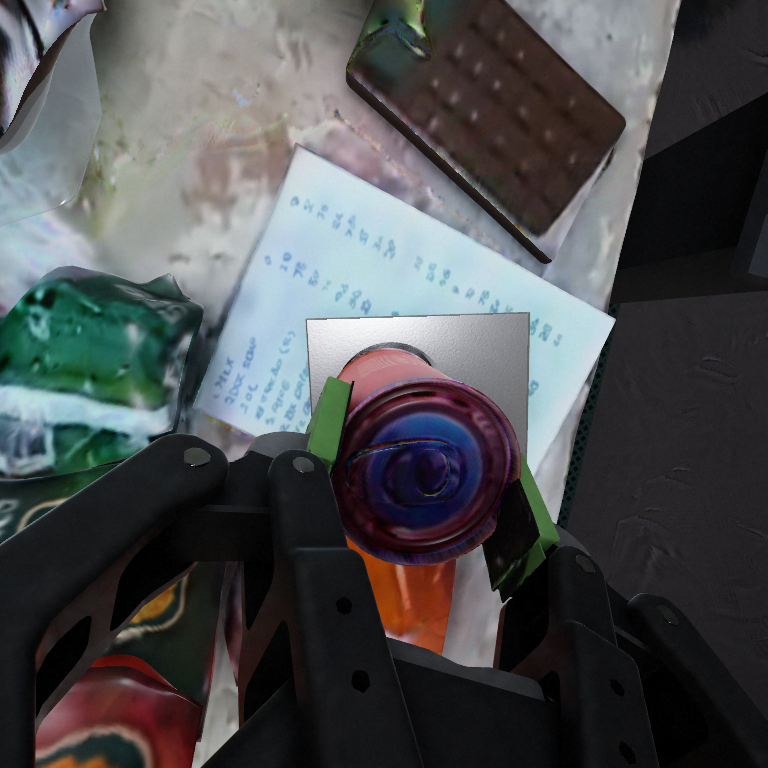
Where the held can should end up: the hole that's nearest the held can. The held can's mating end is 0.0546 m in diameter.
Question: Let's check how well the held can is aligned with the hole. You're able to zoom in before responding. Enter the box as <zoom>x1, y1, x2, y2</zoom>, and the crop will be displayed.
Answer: <zoom>310, 290, 520, 500</zoom>
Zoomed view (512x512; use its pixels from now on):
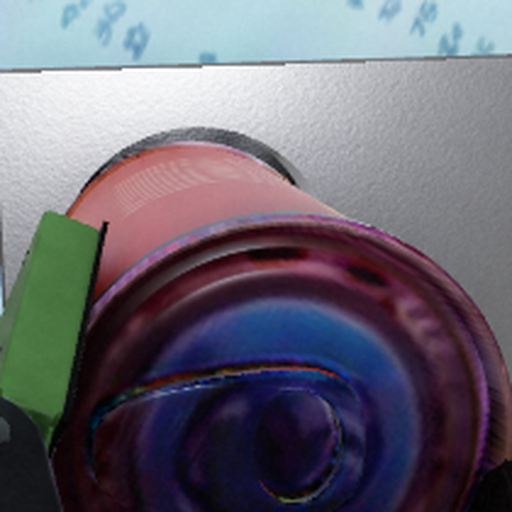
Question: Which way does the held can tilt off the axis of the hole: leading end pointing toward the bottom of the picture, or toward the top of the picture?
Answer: Up
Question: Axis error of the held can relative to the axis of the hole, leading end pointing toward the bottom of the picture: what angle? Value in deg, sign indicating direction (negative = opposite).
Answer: -2
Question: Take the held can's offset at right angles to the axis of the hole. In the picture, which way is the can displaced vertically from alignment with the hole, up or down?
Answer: Down
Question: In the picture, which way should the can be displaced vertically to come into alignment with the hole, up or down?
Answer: Up
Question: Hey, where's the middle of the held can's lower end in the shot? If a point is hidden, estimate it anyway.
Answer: (187, 279)
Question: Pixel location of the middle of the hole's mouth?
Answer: (197, 265)
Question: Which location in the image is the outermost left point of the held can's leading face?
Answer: (47, 282)
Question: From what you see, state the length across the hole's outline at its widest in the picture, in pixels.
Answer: 277 px
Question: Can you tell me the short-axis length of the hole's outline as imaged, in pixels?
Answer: 268 px
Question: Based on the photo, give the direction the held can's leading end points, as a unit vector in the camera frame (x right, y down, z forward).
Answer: [-0.12, -0.17, 0.98]
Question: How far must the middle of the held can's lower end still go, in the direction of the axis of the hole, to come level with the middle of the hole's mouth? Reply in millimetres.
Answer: Unclear from nearly end-on: about 0 to 21 mm. A look from the side would help.
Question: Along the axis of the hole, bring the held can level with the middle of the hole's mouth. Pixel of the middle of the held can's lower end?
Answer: (184, 273)
